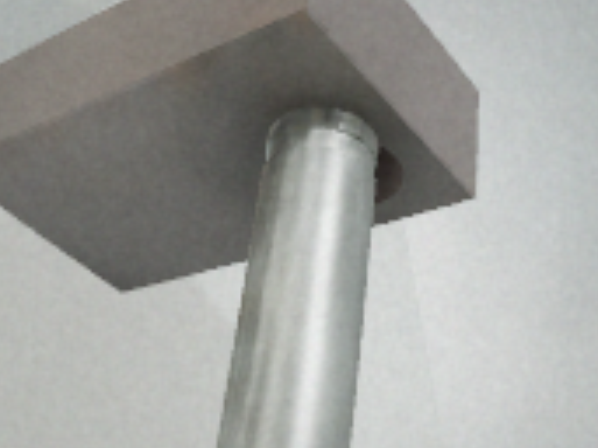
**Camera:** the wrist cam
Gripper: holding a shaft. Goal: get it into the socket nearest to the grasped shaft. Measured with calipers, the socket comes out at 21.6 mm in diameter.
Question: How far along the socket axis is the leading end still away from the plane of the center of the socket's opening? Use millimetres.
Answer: 0.3 mm
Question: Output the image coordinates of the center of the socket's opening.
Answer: [344, 172]
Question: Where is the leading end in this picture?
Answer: [323, 138]
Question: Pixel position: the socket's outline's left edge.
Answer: [285, 164]
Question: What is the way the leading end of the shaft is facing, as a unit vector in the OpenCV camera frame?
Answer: [0.15, -0.78, 0.61]
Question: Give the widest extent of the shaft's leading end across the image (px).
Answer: 110 px
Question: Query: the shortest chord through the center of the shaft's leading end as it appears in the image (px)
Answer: 67 px
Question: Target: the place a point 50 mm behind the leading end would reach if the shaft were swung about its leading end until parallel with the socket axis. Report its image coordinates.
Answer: [283, 404]
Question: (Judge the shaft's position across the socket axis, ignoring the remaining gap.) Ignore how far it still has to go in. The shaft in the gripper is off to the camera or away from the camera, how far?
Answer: To the camera, 9.7 mm.
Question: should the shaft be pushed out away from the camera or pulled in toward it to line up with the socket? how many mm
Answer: pushed out away from the camera, 9.7 mm
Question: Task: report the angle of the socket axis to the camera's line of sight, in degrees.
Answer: 54 degrees
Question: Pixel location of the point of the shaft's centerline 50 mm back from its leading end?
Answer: [289, 405]
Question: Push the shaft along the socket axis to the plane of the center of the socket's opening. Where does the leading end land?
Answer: [323, 137]
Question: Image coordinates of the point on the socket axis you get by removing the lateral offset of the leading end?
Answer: [344, 174]
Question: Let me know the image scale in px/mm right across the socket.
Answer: 5.5
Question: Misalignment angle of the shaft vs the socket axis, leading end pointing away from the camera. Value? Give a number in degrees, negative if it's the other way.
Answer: 0
